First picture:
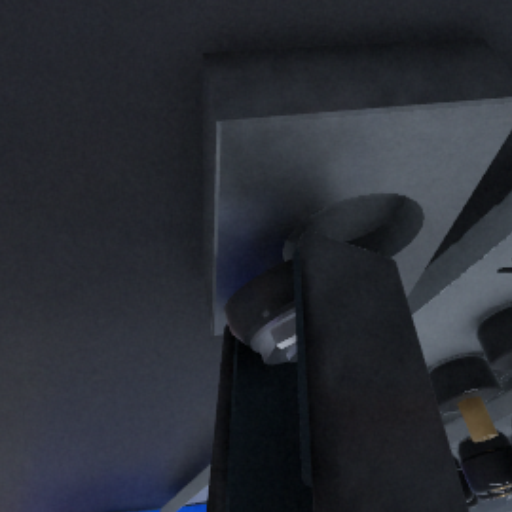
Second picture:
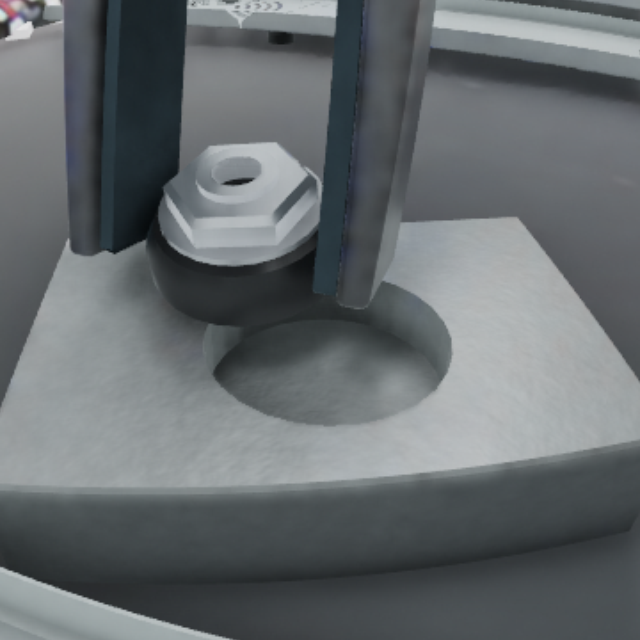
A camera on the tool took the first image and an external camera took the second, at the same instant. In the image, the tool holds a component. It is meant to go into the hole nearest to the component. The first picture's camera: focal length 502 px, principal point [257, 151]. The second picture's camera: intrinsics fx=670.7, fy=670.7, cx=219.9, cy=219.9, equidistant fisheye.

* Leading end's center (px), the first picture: [283, 287]
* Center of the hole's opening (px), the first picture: [353, 239]
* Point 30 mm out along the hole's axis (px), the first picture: [404, 372]
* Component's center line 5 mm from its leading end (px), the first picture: [292, 307]
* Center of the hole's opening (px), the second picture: [328, 337]
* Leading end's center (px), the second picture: [248, 251]
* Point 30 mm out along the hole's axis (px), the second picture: [333, 121]
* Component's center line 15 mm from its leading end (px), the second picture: [236, 170]
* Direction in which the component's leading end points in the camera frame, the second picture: [0.13, 0.76, 0.63]
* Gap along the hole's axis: 4.3 mm
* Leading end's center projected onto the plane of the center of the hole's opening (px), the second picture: [249, 276]
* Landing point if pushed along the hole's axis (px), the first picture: [279, 271]
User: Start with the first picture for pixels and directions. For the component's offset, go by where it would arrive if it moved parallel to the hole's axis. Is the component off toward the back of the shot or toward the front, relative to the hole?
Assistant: Toward the back
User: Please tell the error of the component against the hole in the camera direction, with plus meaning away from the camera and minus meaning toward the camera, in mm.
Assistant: +4.4 mm
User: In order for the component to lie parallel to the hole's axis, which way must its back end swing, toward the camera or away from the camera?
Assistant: Toward
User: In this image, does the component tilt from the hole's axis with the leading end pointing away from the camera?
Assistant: No
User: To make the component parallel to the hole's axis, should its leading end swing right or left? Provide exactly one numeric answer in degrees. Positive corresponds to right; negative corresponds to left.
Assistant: 10
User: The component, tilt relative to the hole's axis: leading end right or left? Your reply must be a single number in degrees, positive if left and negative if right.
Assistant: 10
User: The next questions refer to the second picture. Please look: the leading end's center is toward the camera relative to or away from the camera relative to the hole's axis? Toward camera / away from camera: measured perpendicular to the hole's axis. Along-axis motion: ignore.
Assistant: Away
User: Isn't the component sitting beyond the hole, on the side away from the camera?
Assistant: Yes
